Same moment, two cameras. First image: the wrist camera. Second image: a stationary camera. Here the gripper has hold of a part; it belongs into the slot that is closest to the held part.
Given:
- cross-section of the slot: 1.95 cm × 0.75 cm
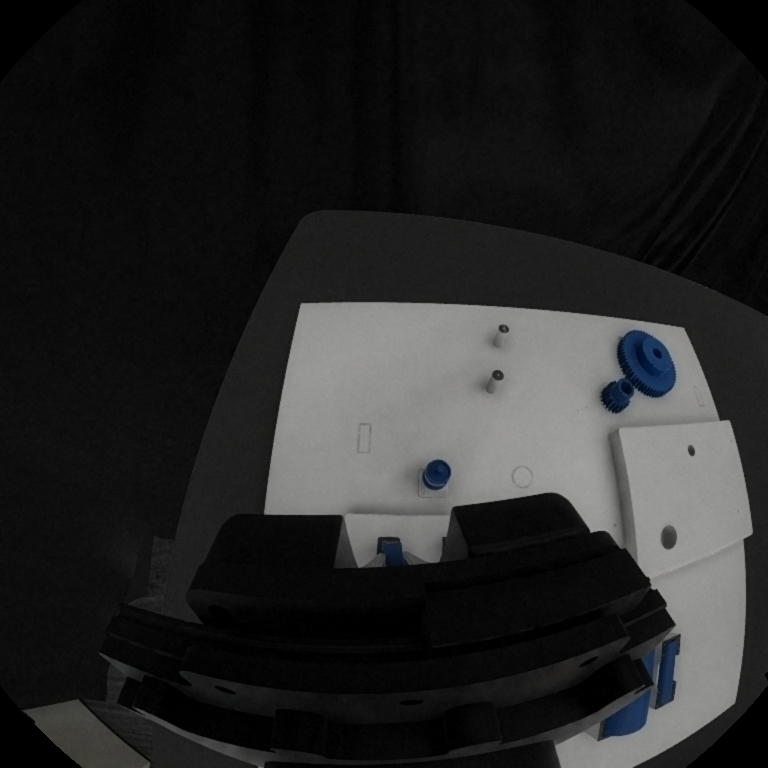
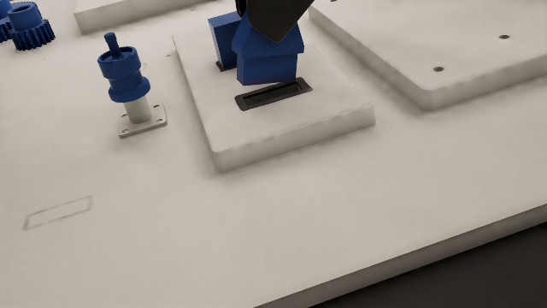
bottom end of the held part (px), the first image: (393, 558)
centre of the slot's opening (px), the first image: (388, 558)
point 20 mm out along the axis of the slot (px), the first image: (388, 559)
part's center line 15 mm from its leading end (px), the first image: (394, 565)
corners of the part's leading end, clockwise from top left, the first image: (385, 542), (397, 540), (401, 573), (389, 574)
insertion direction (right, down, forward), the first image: [0.02, 0.48, 0.87]
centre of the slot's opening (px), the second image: (272, 93)
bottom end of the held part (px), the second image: (266, 80)
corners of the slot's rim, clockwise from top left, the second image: (241, 97), (296, 81), (303, 89), (246, 106)
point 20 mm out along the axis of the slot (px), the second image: (260, 36)
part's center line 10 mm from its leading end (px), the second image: (267, 50)
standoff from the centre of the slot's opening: 4.0 mm
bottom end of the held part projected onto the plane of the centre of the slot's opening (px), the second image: (268, 90)
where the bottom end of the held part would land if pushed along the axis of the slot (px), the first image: (393, 557)
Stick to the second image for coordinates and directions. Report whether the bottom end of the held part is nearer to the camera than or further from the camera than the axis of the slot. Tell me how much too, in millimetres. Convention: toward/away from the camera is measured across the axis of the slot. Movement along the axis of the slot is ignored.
further, 2.7 mm
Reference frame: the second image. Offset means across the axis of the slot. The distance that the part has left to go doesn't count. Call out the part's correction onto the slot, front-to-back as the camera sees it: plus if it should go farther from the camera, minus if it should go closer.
-2.7 mm
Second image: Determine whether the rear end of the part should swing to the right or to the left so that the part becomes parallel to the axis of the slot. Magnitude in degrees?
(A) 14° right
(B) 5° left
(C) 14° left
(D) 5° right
C
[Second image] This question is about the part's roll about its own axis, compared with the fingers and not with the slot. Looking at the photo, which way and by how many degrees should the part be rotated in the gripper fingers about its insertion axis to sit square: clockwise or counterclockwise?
clockwise, 3°
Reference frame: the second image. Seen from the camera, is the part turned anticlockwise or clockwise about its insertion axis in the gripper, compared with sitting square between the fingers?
Anticlockwise
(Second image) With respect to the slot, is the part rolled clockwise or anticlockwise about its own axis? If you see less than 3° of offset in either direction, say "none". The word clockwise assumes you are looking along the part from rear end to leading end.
anticlockwise
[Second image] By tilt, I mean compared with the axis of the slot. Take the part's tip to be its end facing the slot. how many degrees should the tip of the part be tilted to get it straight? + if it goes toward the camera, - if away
-4°
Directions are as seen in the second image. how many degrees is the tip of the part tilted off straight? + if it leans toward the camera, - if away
+4°
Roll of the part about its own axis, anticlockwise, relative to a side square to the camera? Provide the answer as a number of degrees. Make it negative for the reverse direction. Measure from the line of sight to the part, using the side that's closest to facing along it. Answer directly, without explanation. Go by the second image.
24
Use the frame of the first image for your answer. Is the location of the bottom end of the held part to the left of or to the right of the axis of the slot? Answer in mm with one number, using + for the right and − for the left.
2.9
